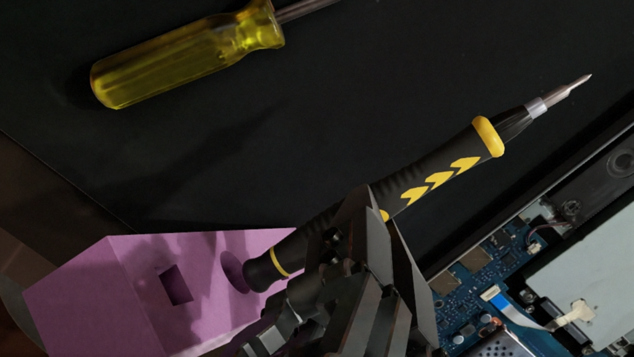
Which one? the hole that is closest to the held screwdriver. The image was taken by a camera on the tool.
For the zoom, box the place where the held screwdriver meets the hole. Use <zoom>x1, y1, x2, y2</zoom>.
<zoom>180, 220, 310, 350</zoom>
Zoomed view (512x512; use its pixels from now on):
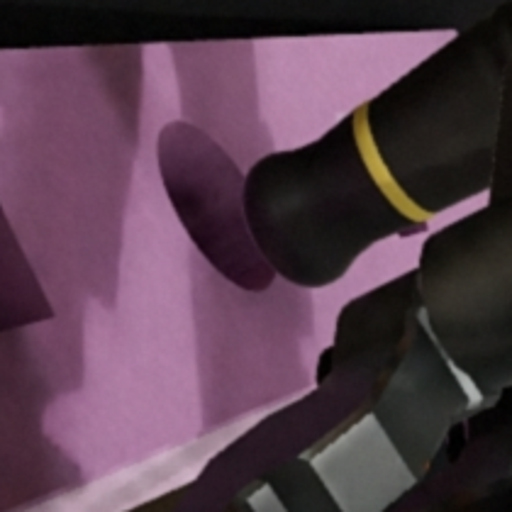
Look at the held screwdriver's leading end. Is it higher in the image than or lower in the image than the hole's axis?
Lower
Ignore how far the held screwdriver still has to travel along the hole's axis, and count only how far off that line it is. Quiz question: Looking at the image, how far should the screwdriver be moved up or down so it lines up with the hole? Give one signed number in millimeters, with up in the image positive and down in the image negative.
+5 mm
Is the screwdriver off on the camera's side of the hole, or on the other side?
the camera's side
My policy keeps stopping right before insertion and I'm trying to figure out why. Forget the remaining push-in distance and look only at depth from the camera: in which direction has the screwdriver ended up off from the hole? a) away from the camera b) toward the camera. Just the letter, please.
b
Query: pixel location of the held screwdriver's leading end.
(271, 235)
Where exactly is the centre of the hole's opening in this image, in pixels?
(217, 205)
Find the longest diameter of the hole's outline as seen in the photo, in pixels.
193
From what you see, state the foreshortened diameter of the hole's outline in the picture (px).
78
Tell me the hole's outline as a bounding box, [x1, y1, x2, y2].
[157, 120, 276, 291]
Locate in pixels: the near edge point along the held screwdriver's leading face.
(248, 250)
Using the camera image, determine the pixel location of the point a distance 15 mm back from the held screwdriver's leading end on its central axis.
(405, 155)
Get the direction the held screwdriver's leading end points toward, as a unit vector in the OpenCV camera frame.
[-0.82, 0.52, 0.23]
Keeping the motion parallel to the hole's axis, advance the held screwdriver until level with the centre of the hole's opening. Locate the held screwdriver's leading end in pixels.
(228, 261)
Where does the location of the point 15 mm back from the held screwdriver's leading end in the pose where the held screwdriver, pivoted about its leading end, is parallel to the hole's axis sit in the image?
(405, 154)
